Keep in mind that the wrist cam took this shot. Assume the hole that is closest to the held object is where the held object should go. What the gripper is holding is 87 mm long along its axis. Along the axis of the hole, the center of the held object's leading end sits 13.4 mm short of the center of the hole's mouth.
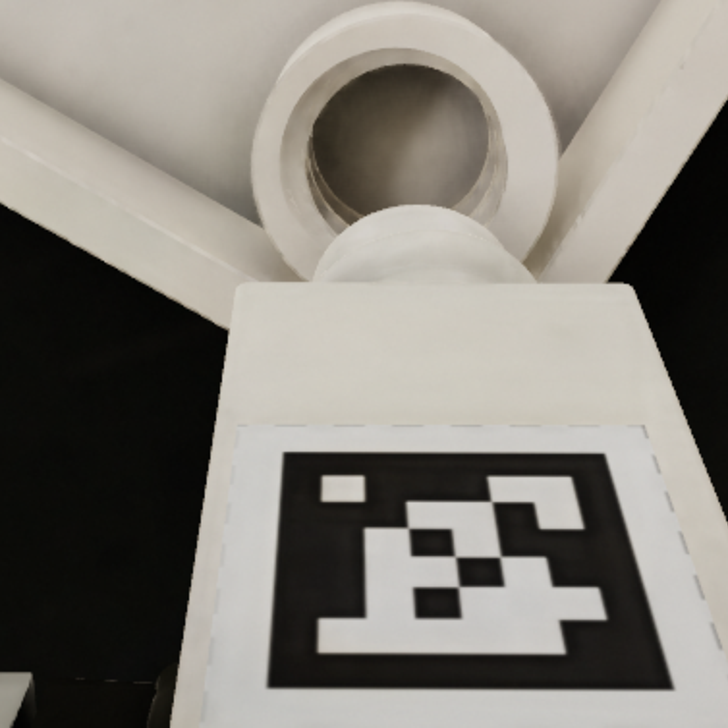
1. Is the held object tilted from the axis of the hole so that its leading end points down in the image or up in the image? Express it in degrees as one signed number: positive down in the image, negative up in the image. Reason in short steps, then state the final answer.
Leading end at (413, 293)
50 mm back along its center line: (449, 663)
If it were straight, that would be at (445, 509)
The difference has a component of 163.3 px down in the image
At about 14.47 px/mm, that's 163.3 / 14.47 = 11.3 mm
Its tail end leans asin(11.3 / 50) = 13° that way, so its leading end points up in the image
Answer: -13
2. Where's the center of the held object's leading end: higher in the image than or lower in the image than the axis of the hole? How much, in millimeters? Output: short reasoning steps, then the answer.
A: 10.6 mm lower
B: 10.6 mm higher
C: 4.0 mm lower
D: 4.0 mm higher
Leading end at (413, 293), hole at (396, 161)
Gap along the axis ≈ 13.4 mm
Pushed straight in, it lands at (408, 259)
Its miss has a component of 98.3 px down in the image
Scale that way ≈ 9.25 px/mm
Offset = 98.3 / 9.25 = 10.6 mm
Answer: A
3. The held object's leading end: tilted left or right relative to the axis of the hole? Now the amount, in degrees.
Left, 1°
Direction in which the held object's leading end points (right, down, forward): [0.01, -0.46, 0.89]
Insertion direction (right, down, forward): [0.02, -0.25, 0.97]
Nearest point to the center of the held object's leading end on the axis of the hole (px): (400, 185)
